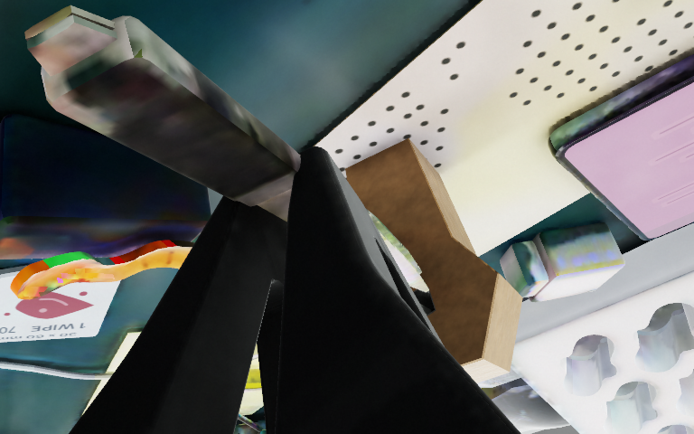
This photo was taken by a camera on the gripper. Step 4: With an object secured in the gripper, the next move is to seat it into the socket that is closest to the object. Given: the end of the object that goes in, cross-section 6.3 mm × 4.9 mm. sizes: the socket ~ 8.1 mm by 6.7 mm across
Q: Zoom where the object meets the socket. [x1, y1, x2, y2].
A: [360, 240, 480, 360]
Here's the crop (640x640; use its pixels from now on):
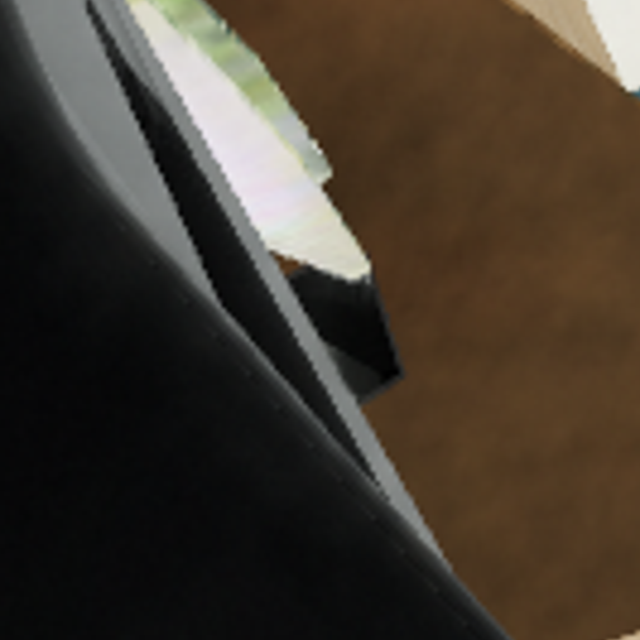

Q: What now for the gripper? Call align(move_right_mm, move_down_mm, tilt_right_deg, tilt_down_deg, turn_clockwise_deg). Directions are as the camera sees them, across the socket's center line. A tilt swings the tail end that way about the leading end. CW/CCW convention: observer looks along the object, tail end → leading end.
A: align(-4.2, 4.0, -9, -7, 3)

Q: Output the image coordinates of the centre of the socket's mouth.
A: (327,337)

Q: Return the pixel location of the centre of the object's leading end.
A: (338,220)

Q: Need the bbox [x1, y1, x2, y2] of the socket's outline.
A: [256, 259, 399, 415]

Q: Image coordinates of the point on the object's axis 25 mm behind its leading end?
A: (236,150)

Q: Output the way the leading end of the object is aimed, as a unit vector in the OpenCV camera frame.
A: [0.30, 0.23, 0.93]

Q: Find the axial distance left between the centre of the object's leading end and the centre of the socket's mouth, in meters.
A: 0.0091 m

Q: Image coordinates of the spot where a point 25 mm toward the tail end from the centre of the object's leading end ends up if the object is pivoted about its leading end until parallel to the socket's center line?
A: (155,94)

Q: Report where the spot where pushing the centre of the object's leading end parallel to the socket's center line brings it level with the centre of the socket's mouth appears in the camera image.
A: (395,259)
